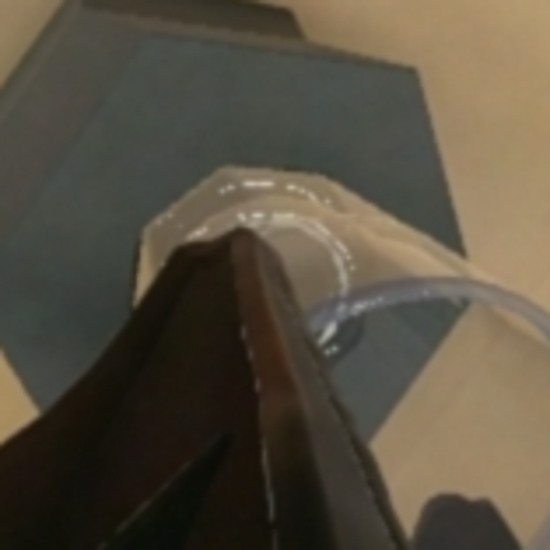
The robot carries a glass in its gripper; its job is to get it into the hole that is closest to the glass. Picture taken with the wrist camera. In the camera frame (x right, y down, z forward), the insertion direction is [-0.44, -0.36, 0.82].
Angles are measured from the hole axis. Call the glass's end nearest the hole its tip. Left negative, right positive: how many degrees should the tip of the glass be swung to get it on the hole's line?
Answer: -7°

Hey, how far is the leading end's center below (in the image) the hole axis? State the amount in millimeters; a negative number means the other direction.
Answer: -7

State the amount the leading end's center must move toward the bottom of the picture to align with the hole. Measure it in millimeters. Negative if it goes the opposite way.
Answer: 7

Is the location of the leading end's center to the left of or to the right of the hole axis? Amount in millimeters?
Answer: 4 mm left

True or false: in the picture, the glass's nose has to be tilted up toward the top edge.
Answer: False

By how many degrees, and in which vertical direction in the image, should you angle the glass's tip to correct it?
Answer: 4° down
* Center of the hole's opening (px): (258, 295)
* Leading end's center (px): (251, 277)
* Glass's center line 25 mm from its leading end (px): (289, 335)
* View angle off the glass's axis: 29°
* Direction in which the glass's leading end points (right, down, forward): [-0.33, -0.45, 0.83]
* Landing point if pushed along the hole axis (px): (238, 265)
